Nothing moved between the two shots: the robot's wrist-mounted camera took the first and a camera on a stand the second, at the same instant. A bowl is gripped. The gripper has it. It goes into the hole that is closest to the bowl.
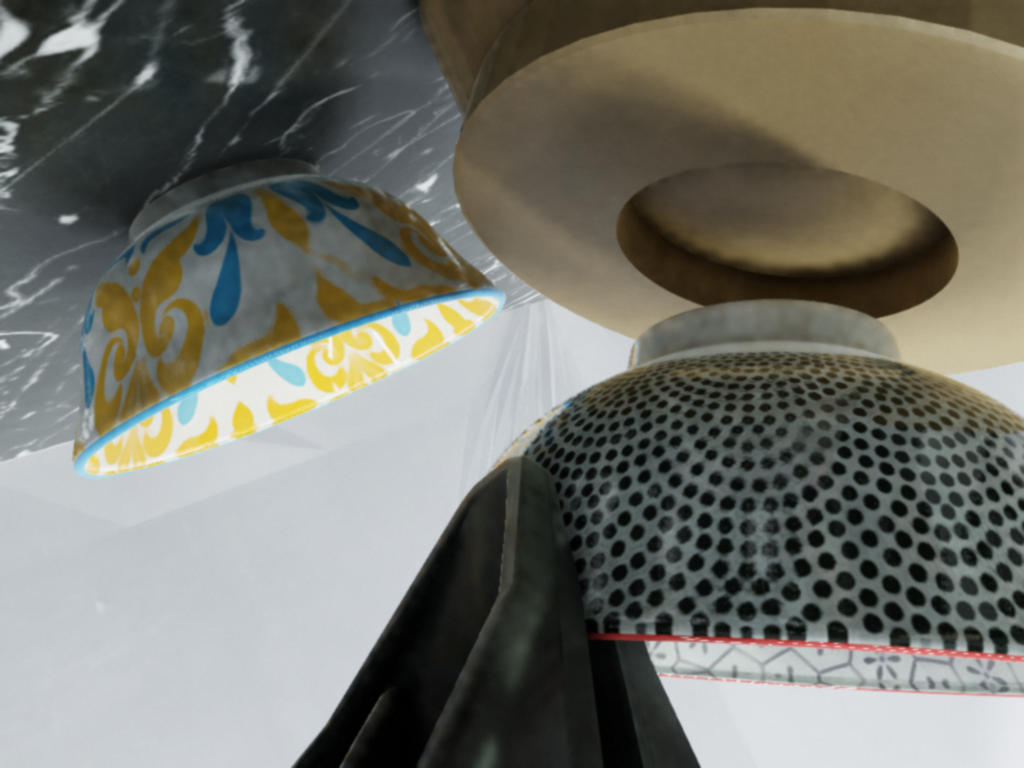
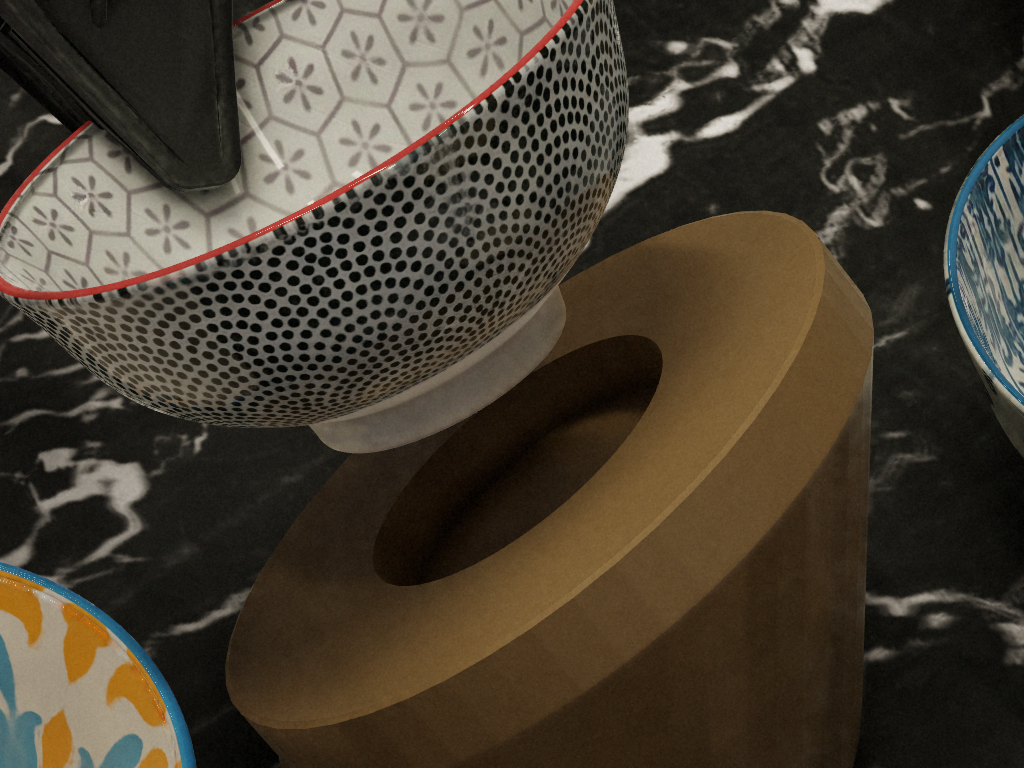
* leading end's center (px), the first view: (758, 352)
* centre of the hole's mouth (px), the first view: (776, 255)
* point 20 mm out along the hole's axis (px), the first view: (760, 349)
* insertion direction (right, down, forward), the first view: [0.24, -0.93, 0.28]
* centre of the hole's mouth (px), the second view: (515, 458)
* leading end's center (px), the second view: (444, 374)
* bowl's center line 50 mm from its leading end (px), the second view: (309, 134)
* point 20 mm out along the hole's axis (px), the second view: (447, 375)
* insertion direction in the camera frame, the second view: [0.60, 0.73, 0.33]
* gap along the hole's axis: 20.6 mm
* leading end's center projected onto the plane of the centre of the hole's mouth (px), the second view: (515, 459)
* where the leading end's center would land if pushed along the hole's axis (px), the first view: (775, 256)
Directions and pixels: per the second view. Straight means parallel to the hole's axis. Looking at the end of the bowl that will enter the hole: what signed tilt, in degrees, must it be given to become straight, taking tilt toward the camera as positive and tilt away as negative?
3°
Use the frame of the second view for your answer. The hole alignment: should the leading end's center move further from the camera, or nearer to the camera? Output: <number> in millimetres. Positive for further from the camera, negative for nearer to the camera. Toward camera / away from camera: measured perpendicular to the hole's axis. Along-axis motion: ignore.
0.2
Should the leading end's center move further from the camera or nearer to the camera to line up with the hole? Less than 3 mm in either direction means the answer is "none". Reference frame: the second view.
none
